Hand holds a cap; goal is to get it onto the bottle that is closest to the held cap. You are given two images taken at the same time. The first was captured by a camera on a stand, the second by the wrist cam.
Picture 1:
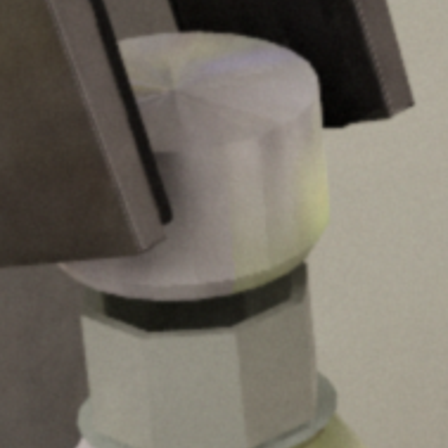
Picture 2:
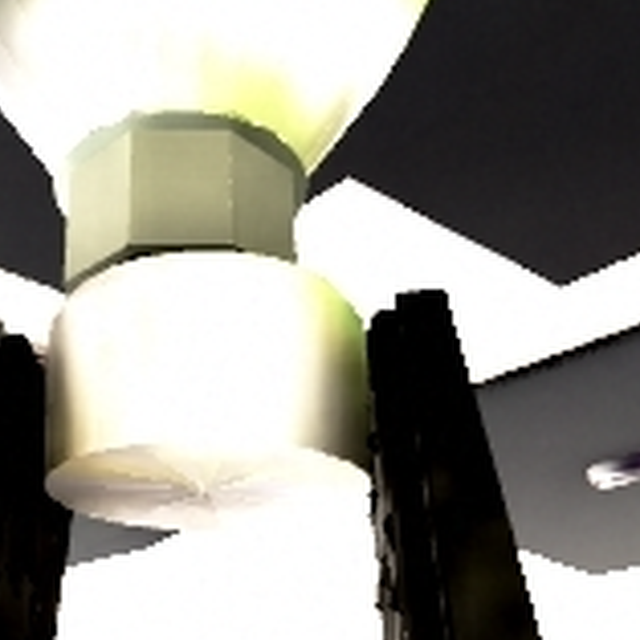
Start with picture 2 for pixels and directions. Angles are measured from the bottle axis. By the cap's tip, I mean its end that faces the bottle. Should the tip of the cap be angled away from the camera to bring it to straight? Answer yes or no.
yes
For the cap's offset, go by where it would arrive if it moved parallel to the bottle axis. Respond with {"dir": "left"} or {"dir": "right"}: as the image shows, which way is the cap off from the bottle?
{"dir": "right"}
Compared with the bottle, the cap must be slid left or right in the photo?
Left
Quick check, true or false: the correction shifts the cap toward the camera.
False
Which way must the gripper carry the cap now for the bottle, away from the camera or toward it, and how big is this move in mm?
Away from the camera, 3.4 mm.
